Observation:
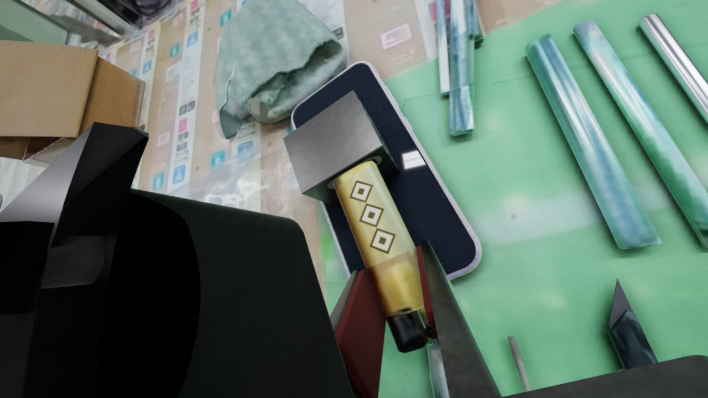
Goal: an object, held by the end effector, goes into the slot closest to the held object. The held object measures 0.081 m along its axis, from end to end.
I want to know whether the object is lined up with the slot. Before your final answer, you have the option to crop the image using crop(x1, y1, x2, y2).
crop(210, 80, 500, 370)
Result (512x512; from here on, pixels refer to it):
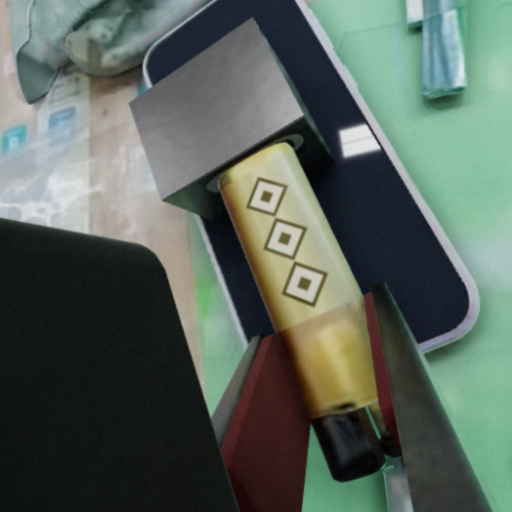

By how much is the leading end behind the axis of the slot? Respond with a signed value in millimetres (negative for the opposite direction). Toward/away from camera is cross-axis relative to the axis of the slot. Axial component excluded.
-5.7

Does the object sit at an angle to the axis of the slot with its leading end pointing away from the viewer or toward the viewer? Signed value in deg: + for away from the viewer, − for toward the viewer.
-2

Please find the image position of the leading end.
[252, 162]

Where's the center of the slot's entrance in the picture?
[254, 164]

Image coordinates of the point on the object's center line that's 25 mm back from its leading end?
[286, 240]

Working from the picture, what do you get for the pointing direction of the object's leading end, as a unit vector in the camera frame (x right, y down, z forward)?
[-0.37, -0.88, 0.32]

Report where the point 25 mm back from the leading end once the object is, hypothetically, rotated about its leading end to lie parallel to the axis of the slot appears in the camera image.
[286, 239]

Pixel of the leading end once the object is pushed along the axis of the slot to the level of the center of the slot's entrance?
[250, 157]
